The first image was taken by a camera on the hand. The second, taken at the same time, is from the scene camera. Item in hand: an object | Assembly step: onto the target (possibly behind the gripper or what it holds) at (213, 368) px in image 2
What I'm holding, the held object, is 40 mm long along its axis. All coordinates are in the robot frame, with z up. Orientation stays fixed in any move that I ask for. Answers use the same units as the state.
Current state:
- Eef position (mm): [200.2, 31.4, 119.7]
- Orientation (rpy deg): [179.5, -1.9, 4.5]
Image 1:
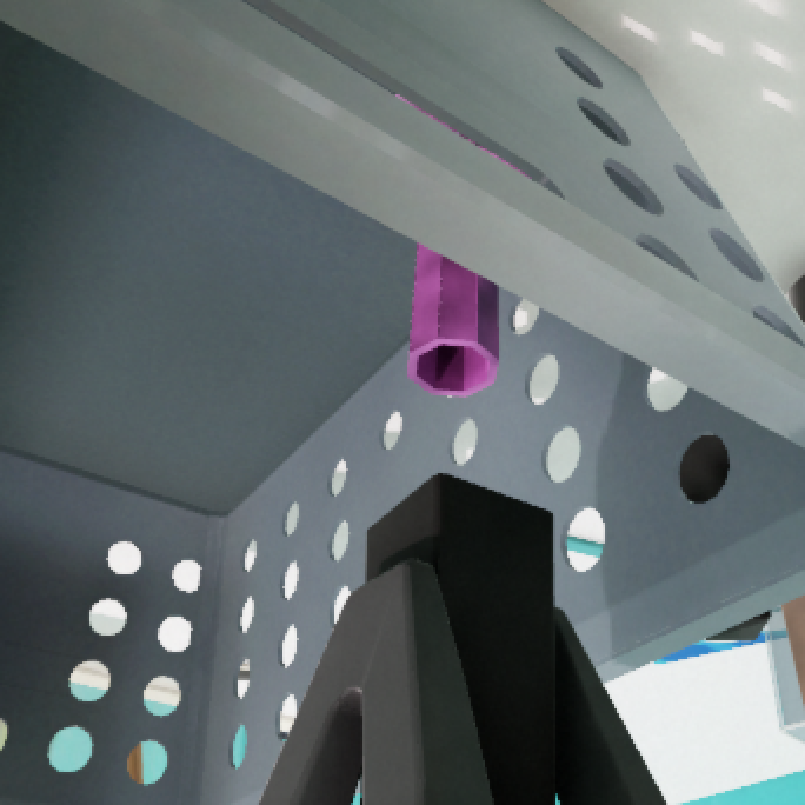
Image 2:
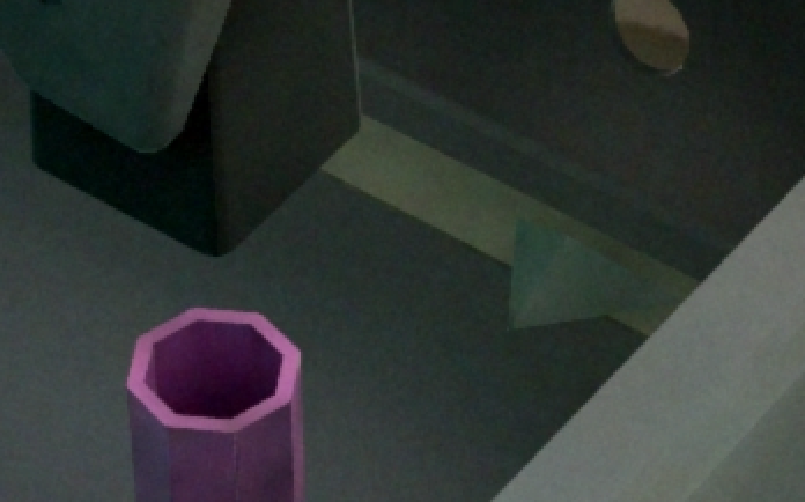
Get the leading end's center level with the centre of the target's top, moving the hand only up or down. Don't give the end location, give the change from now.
[0.0, 0.0, -27.9]
